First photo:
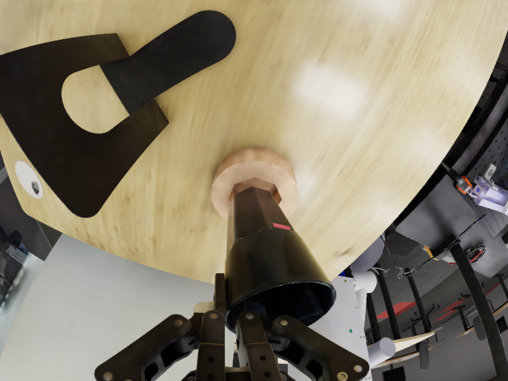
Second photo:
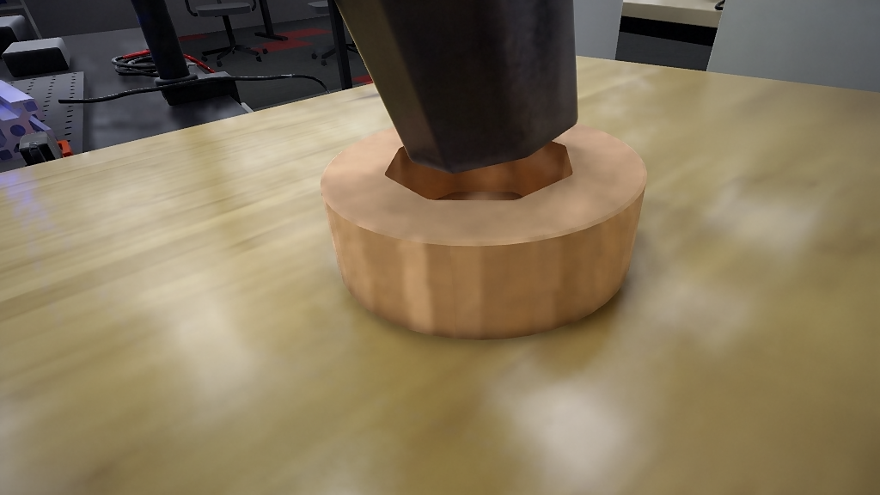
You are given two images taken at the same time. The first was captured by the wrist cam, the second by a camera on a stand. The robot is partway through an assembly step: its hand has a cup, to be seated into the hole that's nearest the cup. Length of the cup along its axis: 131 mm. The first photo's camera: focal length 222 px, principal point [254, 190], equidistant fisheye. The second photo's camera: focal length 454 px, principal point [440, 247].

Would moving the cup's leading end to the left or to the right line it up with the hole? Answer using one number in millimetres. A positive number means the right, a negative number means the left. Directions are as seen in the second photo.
-4.4
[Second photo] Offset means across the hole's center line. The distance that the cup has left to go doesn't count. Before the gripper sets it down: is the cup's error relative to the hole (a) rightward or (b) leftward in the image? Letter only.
a
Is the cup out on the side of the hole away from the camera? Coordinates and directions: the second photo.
Yes
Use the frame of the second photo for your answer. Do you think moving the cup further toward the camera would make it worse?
No
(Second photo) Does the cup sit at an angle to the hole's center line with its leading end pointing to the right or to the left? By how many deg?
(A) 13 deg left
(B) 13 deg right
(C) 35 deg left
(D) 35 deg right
B
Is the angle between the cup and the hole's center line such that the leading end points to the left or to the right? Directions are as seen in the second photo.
Right
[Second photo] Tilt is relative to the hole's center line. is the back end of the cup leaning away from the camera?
no
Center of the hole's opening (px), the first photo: [254, 199]
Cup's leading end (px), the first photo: [252, 207]
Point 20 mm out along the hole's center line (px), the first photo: [254, 211]
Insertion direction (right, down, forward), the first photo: [0.02, -0.62, 0.78]
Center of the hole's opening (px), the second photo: [478, 159]
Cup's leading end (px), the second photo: [492, 131]
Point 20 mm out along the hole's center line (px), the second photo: [477, 94]
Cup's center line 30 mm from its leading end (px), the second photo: [466, 30]
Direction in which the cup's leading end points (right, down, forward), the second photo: [0.29, 0.78, 0.55]
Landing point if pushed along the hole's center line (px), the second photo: [492, 155]
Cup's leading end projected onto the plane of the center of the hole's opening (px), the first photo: [252, 202]
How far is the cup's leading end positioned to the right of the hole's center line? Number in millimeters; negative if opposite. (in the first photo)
-2.5
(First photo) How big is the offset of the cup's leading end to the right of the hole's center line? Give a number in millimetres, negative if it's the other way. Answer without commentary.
-2.5
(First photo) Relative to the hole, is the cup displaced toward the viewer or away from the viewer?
Away from the viewer
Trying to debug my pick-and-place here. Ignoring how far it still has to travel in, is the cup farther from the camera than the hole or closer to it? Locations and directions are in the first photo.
Farther
